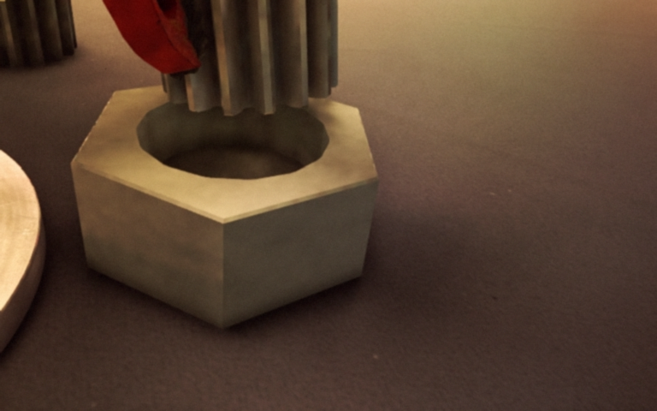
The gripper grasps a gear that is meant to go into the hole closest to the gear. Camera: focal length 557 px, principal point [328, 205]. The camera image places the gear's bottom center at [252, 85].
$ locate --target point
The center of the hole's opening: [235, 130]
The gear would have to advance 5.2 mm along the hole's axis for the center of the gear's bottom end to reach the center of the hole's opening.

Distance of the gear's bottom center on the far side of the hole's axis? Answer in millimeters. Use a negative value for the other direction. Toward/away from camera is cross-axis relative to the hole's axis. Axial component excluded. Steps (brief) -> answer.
Bottom at [252, 85], hole at [235, 130]
Gap along the axis ≈ 5.2 mm
Pushed straight in, it lands at [251, 105]
Its miss has a component of 26.0 px away from the camera
Scale that way ≈ 1.77 px/mm
Offset = 26.0 / 1.77 = 14.7 mm
Answer: 14.7

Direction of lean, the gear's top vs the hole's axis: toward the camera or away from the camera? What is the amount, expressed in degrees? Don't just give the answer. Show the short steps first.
If it were straight, the gear would be seen about 68° from end-on
It's seen about 73° from end-on
Its top leans 73 - 68 = 5° away from the camera, so its bottom points toward the camera
Answer: away, 5°

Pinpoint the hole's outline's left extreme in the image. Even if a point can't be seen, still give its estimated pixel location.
[136, 125]

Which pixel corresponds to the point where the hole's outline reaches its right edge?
[328, 134]

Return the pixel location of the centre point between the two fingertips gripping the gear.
[249, 46]

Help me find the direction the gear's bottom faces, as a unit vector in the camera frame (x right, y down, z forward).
[0.01, 0.87, 0.50]

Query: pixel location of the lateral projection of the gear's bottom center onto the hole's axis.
[235, 109]
